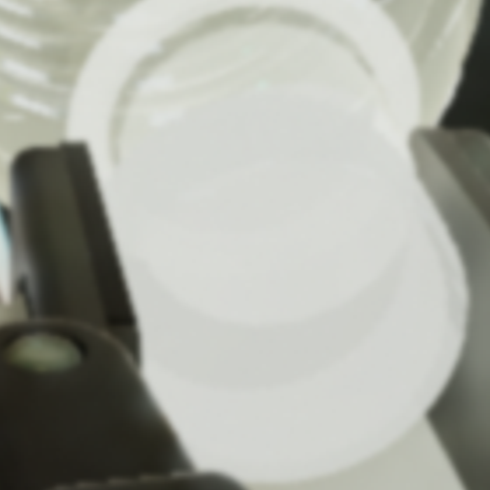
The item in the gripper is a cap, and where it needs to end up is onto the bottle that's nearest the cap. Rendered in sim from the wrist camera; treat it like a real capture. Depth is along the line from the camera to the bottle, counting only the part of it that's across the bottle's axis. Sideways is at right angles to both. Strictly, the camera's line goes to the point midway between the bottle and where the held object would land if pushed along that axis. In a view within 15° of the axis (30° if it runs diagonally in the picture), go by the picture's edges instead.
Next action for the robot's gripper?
Swing the cap's rear end 7° away from the camera, pivoting on its leading end. Shift the cap 3.2 mm right and 1.0 mm toward the camera. Then slide it straight on.
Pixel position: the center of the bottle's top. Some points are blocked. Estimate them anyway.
x=277, y=208
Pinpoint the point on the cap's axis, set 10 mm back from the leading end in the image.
x=277, y=309
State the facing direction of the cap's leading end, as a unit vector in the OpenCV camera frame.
[-0.02, -0.40, 0.92]
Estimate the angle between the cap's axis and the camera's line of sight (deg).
27
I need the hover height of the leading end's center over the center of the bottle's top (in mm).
3.9
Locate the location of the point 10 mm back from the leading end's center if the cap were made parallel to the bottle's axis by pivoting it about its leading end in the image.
x=280, y=322
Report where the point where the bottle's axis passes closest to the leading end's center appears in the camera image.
x=287, y=232
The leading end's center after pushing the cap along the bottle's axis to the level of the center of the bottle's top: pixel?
x=245, y=231
